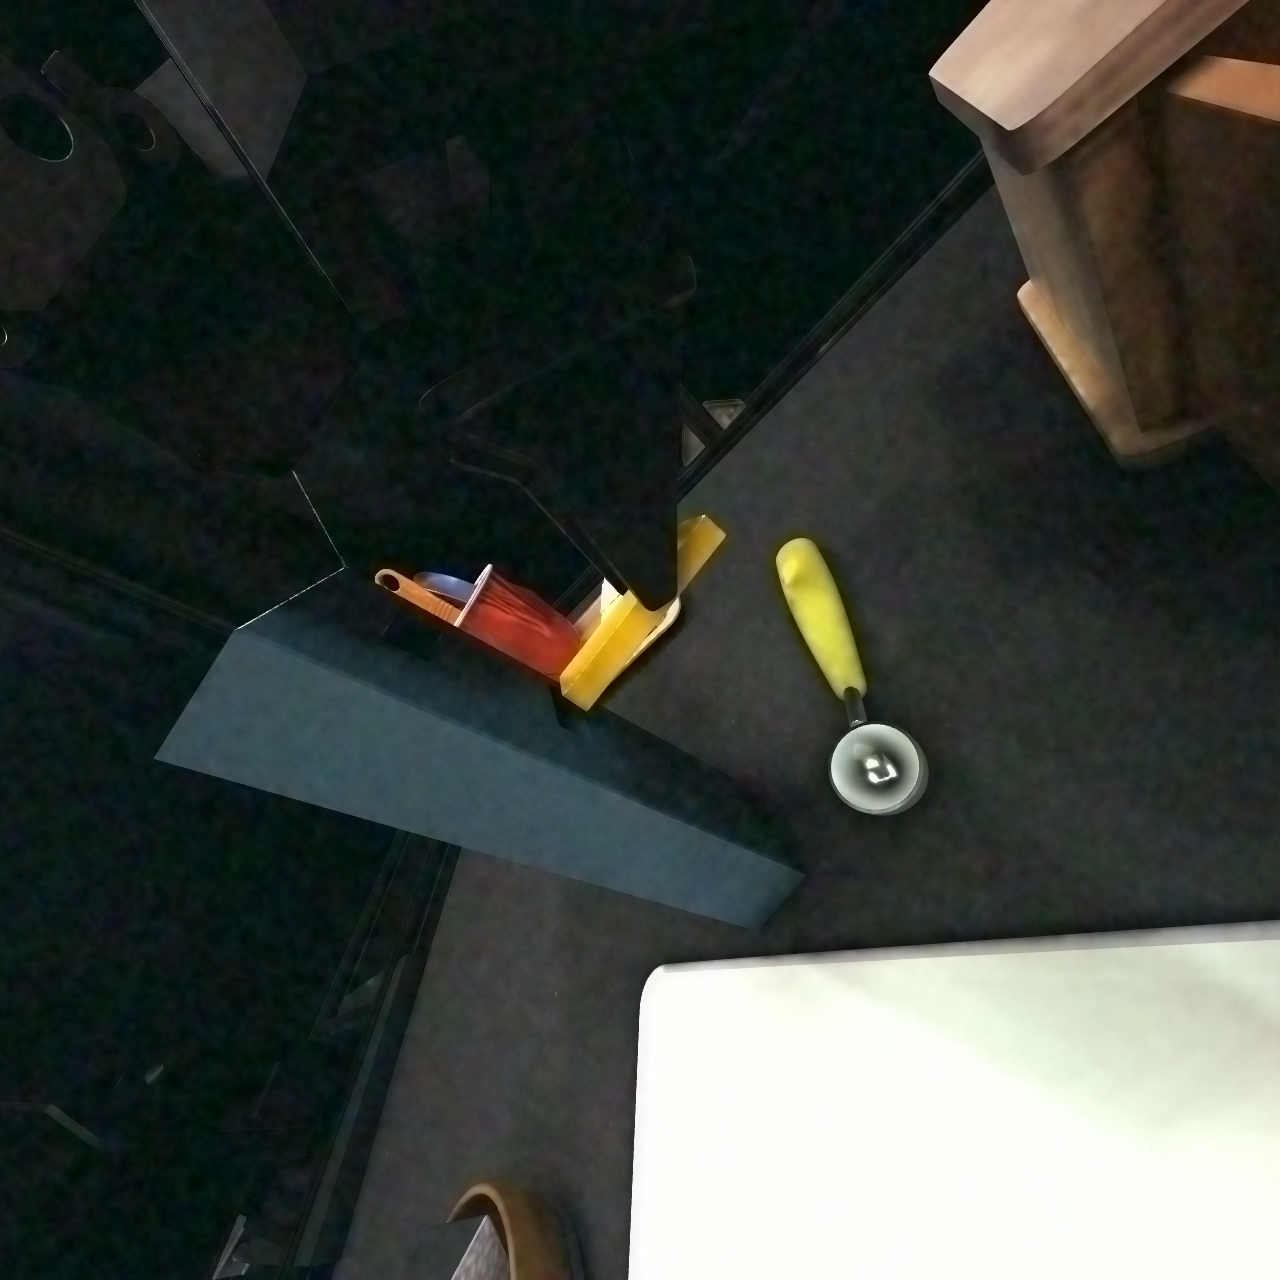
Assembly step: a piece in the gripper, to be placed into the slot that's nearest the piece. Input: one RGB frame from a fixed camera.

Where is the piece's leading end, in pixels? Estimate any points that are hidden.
(571,694)
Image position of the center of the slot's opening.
(569,711)
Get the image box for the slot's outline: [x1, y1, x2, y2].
[548, 683, 594, 742]
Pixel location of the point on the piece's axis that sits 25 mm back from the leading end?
(615,638)
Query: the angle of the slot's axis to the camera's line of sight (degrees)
70.4°
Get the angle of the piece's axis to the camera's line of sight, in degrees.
77.5°
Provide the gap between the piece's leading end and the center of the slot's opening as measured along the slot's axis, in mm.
1 mm
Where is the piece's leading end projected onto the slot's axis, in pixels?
(572,707)
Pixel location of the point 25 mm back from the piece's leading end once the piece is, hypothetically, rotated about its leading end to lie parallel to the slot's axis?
(613,638)
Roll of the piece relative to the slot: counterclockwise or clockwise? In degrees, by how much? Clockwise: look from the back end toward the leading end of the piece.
clockwise, 10.7°
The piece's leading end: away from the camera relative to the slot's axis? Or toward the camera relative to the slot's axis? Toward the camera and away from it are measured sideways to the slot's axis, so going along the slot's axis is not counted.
away
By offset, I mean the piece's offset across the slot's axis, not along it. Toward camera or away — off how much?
11 mm away from the camera.
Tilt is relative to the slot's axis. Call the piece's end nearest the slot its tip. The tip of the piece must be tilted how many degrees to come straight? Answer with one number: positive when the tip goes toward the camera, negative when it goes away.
-5.2°
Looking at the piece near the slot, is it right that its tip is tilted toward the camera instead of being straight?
Yes
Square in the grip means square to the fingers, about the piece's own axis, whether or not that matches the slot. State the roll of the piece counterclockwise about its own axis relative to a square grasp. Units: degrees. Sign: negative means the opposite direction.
-9.1
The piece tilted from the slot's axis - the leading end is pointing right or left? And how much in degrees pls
left, 1.3°
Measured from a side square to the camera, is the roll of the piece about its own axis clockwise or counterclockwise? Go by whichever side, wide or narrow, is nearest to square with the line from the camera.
counterclockwise
